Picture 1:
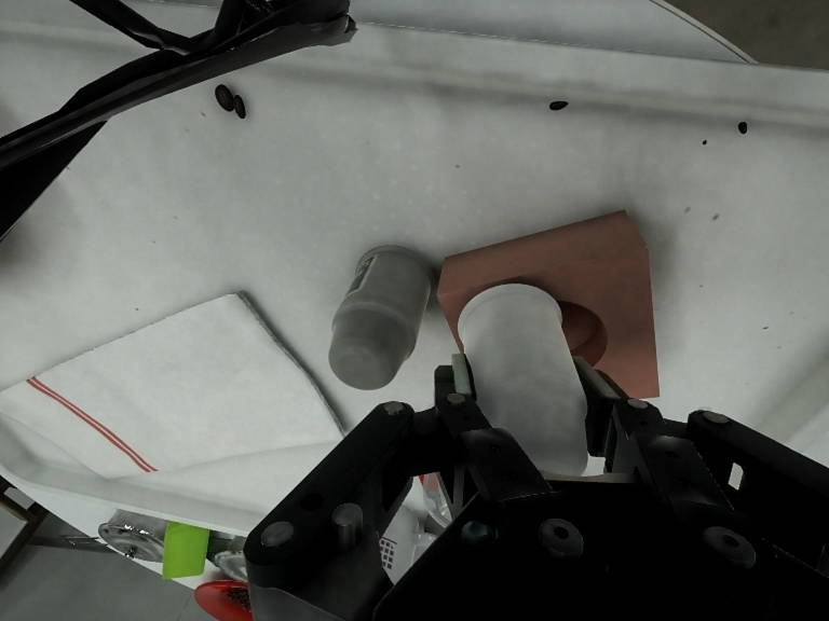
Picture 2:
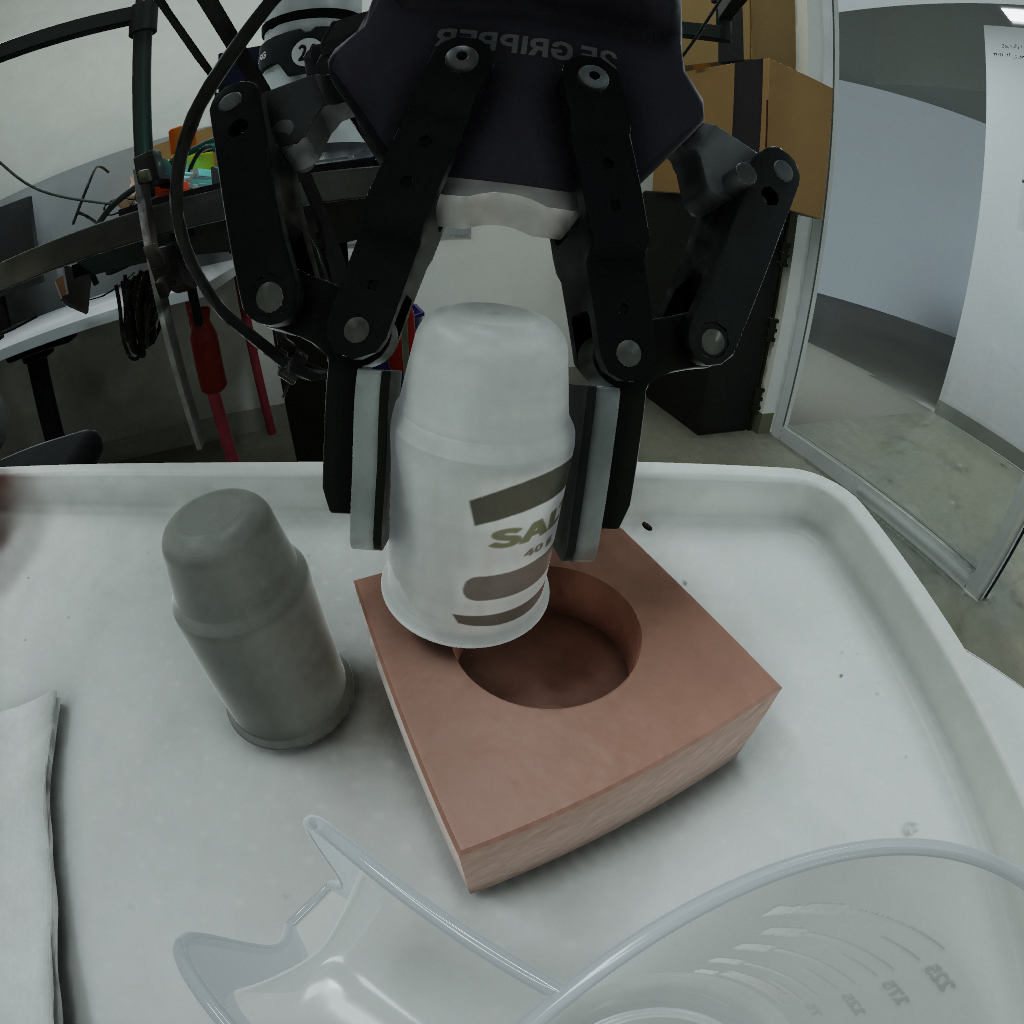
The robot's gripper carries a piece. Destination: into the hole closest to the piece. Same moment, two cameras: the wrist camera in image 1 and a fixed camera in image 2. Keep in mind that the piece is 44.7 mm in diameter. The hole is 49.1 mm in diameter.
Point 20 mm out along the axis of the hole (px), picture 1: (554, 374)
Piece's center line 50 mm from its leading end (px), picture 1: (527, 416)
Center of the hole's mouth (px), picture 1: (549, 344)
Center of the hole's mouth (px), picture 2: (547, 628)
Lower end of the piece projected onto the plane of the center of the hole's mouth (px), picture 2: (466, 597)
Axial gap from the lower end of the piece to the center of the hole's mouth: 3.8 mm
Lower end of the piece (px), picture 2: (465, 586)

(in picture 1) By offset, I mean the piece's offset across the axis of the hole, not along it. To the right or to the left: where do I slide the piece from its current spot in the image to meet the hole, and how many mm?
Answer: To the right, 17.1 mm
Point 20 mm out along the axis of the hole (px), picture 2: (551, 570)

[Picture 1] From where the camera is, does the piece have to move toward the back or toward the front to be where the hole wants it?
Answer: back

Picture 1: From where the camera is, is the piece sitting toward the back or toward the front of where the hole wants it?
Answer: front
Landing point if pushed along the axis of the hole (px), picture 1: (508, 317)
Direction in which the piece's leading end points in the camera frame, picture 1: [0.05, -0.62, 0.79]
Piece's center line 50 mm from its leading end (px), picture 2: (483, 415)

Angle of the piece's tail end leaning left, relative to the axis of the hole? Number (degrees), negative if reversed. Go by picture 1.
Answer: -6

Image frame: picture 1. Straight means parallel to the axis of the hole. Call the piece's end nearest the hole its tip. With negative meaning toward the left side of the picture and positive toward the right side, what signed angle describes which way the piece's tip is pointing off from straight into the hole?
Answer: -6°
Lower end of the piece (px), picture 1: (508, 323)

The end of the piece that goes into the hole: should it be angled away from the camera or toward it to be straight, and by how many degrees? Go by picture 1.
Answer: Away from the camera, 3°

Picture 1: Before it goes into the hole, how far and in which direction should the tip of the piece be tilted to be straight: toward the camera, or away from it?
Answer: 3° away from the camera

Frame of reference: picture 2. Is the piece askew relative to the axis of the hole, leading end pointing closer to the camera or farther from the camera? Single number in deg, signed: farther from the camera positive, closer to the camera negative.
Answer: 1

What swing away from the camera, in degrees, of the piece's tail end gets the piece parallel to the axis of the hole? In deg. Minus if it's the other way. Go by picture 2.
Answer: 1
